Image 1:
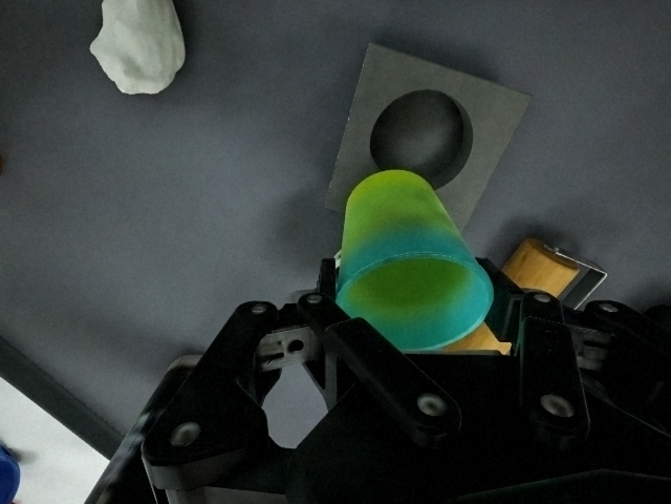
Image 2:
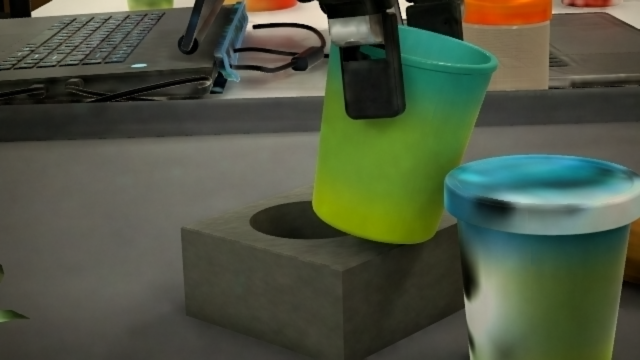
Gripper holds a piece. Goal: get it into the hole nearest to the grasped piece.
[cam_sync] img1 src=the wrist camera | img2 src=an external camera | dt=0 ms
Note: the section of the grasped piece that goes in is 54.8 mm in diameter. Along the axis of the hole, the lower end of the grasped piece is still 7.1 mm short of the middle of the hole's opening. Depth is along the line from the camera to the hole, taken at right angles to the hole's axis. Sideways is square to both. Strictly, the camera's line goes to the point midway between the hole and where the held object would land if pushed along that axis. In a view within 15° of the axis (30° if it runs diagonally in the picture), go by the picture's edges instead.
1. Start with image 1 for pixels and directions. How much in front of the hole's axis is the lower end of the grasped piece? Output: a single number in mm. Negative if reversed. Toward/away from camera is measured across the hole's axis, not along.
-25.3
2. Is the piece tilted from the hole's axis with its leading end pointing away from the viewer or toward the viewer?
Toward
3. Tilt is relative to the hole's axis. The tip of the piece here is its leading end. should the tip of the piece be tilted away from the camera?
yes
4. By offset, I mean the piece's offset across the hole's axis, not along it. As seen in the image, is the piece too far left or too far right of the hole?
Too far left
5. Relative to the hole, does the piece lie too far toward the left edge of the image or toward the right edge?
It lies too far toward the left edge.
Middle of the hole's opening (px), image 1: [420, 145]
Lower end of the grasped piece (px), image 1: [390, 207]
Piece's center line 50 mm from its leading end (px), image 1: [402, 268]
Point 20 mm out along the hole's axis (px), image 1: [426, 154]
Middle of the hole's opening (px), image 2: [313, 218]
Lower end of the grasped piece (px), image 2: [373, 221]
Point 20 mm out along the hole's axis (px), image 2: [312, 173]
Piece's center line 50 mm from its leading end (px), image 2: [400, 103]
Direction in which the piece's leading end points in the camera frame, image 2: [-0.20, 0.93, 0.30]
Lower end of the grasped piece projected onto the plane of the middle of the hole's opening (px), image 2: [373, 237]
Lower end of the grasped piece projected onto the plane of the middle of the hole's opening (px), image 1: [389, 203]
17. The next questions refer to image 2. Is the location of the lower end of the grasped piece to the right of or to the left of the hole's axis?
Right
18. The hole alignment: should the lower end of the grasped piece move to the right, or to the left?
Left
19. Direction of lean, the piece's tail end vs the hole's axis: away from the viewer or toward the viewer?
Toward
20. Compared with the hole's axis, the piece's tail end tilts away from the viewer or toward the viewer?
Toward
